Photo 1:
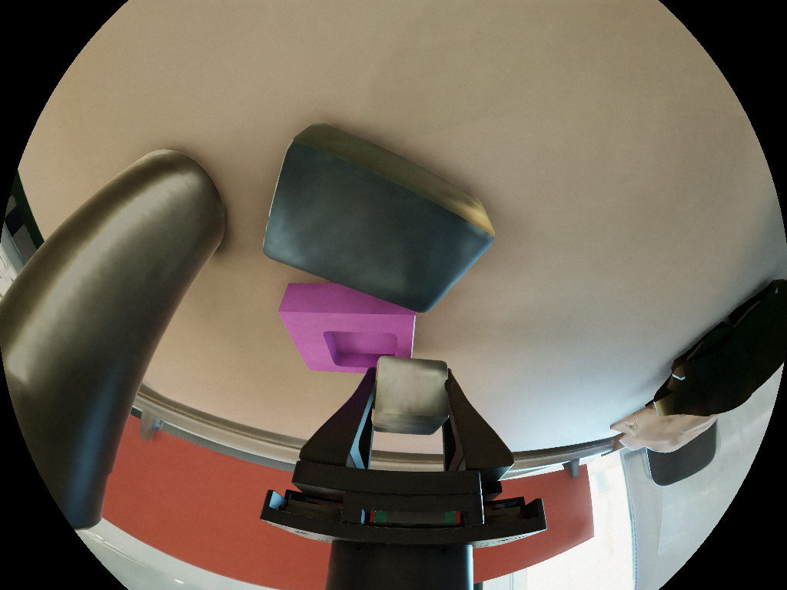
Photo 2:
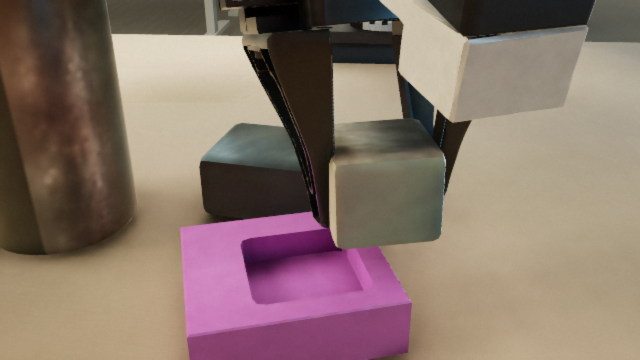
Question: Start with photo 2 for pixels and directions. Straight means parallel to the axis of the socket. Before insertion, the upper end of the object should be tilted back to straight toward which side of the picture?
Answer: Right
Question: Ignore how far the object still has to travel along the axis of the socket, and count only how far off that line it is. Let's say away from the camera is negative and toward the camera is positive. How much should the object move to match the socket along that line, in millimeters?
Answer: +8.2 mm
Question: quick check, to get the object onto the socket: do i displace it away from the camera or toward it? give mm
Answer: toward the camera, 8.2 mm
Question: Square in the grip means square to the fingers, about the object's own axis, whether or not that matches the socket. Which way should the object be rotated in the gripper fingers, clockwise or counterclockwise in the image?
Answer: Counterclockwise
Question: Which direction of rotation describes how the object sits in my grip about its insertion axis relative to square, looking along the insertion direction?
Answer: Clockwise
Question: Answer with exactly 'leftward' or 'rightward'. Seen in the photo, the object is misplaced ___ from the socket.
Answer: rightward
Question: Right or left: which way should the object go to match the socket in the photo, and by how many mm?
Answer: Left, 28.9 mm
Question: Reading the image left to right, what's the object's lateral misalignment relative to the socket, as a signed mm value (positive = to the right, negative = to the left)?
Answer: +28.9 mm
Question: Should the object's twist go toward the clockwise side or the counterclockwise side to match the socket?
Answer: counterclockwise
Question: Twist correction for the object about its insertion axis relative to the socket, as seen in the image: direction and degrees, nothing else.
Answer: counterclockwise 6°
